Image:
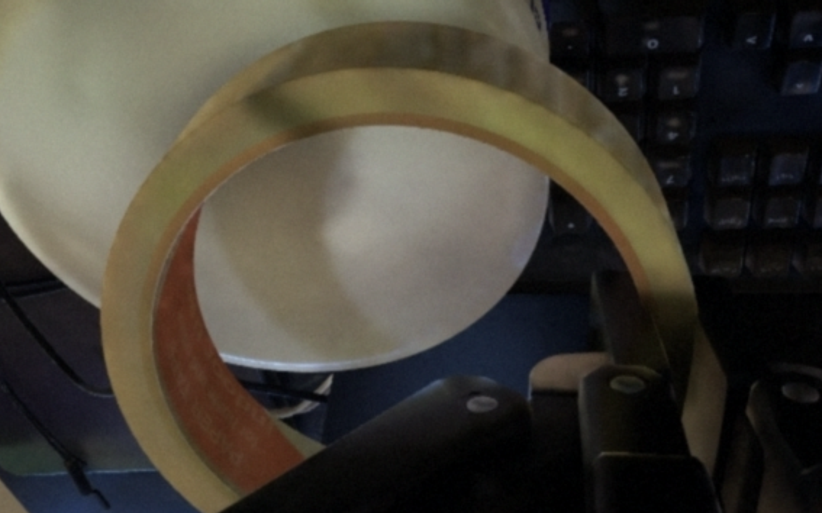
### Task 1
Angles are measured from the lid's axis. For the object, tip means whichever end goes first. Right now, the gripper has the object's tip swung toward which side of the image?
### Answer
Right

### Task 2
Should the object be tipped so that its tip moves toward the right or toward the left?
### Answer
Its tip should move toward the left.

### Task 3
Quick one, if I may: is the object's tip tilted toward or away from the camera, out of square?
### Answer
Away

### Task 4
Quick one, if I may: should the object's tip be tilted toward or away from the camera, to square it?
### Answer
Toward

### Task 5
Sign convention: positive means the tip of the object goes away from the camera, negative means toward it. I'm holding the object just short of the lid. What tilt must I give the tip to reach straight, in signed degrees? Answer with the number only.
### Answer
-16

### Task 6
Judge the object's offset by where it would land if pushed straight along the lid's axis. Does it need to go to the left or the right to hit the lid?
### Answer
left

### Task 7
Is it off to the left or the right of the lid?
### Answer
right
